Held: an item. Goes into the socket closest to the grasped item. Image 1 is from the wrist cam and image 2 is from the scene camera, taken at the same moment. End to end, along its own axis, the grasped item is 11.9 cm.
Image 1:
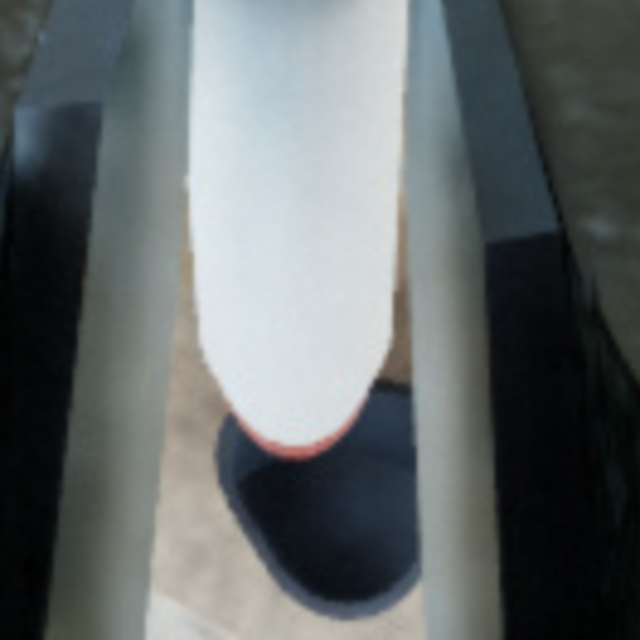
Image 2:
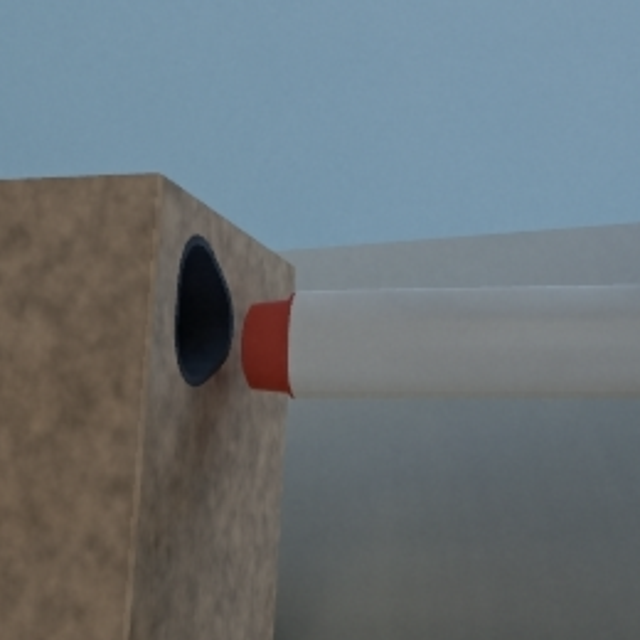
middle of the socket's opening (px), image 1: (344, 484)
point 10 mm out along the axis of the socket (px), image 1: (354, 428)
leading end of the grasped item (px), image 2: (251, 347)
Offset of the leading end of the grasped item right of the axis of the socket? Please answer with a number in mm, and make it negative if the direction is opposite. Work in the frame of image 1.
-4.1
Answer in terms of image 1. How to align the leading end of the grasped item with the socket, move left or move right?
right
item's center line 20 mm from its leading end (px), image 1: (294, 255)
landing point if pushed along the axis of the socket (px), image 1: (293, 408)
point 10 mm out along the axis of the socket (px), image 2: (286, 313)
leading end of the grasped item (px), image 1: (296, 386)
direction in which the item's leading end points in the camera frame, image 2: [-0.97, 0.00, 0.26]
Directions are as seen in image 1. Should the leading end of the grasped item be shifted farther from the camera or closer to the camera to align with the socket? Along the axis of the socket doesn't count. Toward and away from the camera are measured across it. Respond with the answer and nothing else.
closer
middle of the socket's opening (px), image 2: (203, 314)
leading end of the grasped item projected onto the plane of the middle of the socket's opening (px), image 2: (220, 348)
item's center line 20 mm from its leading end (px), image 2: (421, 346)
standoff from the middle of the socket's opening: 3.9 mm
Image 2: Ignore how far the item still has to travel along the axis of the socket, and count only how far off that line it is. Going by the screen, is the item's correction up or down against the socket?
The correction is up on the screen.
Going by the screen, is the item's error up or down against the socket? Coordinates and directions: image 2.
The error is down on the screen.
